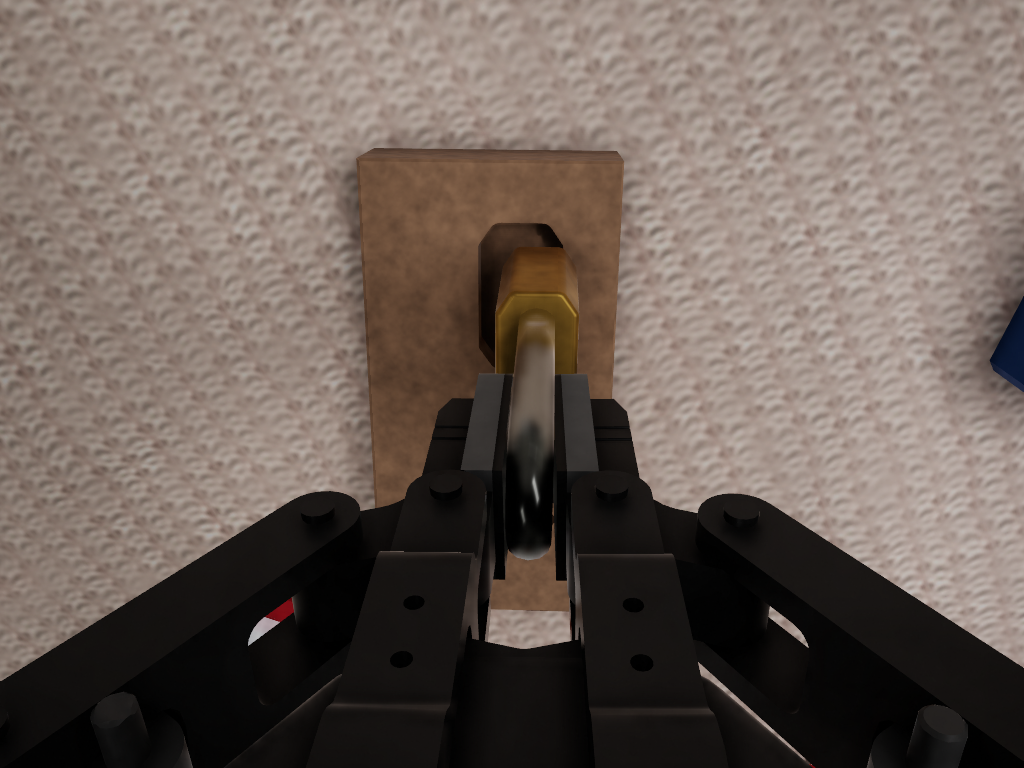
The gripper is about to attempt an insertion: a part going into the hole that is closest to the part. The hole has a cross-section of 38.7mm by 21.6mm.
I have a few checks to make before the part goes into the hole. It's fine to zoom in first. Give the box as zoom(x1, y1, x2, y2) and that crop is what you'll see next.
zoom(210, 40, 750, 580)
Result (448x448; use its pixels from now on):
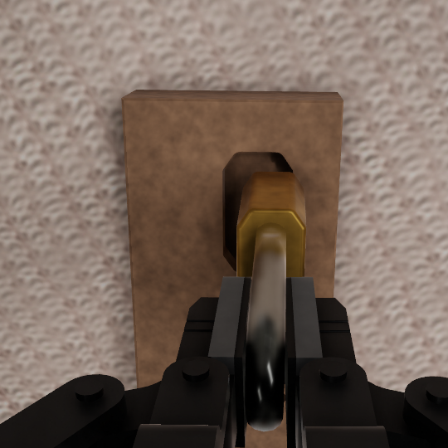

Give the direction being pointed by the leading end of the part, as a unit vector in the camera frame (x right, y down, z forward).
[0.05, -0.46, 0.89]

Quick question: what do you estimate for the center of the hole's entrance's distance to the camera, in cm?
22.6 cm

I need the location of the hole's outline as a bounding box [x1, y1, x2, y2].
[222, 151, 293, 273]

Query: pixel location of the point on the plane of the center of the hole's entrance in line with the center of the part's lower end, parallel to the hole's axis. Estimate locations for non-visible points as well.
(272,223)

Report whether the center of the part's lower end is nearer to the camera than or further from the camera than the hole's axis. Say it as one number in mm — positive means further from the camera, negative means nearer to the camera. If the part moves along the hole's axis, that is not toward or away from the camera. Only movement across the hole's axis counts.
3

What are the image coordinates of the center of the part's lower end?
(272,226)

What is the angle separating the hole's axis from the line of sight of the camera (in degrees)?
15.3°

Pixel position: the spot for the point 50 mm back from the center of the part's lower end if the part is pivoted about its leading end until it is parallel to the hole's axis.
(271,283)

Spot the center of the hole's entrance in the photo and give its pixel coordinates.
(257,214)

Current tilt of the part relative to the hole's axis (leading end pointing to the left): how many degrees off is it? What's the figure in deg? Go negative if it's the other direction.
-0.2

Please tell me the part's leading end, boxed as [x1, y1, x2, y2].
[242, 170, 303, 277]

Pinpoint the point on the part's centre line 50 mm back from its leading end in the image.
(268,304)

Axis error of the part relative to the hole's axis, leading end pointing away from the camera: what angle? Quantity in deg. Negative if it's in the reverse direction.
-6.4

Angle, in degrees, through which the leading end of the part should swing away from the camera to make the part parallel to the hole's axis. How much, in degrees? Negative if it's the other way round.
6.4

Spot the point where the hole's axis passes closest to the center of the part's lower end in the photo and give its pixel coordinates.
(257,216)

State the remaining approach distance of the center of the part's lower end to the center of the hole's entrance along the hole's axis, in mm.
3 mm
